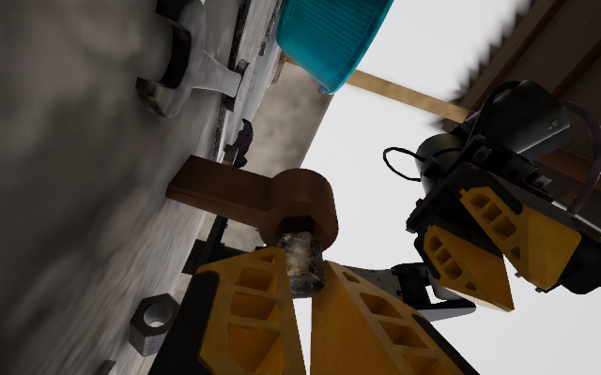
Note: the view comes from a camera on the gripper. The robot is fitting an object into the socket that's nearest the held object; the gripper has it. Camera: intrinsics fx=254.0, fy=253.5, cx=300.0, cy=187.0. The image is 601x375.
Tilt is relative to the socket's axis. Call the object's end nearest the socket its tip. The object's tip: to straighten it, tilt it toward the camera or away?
Away, by 4°.
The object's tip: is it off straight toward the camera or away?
Toward, by 4°.
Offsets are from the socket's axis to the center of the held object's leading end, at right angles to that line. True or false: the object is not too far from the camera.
False
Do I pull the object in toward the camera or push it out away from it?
Pull it in toward the camera, 6 mm.
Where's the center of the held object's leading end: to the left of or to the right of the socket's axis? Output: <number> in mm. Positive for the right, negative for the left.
0
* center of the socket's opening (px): [298, 232]
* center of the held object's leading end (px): [298, 245]
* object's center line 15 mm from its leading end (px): [298, 278]
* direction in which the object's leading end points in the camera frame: [-0.02, -0.64, 0.77]
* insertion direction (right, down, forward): [0.00, -0.58, 0.81]
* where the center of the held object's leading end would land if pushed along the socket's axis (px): [298, 241]
